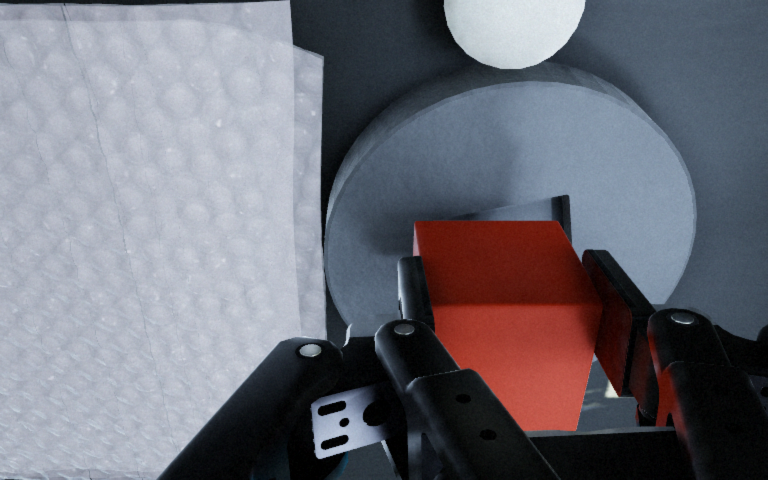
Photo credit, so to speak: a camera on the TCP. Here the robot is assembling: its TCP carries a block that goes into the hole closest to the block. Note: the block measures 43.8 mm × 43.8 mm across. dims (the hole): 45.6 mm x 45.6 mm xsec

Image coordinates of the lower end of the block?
[480, 279]
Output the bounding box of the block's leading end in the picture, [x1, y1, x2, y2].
[409, 219, 558, 334]
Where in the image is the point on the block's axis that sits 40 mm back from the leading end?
[504, 364]
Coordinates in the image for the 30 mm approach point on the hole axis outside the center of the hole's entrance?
[526, 315]
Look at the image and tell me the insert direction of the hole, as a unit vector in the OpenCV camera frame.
[-0.03, -0.56, 0.83]
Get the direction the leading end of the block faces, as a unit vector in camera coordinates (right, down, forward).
[-0.03, -0.50, 0.86]
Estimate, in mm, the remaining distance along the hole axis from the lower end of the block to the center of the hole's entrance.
22.8 mm
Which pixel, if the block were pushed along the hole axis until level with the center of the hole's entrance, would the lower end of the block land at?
[470, 240]
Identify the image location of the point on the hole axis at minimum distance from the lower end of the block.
[521, 301]
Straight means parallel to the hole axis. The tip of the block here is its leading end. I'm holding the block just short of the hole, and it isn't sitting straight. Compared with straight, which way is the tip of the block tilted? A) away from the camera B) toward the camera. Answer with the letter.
A
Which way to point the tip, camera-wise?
Toward the camera.
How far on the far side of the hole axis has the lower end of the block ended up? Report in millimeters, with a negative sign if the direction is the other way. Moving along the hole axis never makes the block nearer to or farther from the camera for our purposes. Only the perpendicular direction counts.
-13.1
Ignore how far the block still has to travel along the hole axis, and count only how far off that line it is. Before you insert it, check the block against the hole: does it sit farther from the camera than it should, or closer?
Closer
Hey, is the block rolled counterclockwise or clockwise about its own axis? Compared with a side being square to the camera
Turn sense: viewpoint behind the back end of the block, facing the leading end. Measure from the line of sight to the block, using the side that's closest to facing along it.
clockwise
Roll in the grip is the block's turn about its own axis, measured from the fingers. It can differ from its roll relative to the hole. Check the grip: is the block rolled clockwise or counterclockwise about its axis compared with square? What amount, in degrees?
clockwise, 2 degrees
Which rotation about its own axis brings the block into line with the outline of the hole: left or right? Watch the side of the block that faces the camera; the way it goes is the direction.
left
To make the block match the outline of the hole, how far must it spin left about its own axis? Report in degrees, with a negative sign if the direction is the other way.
+13
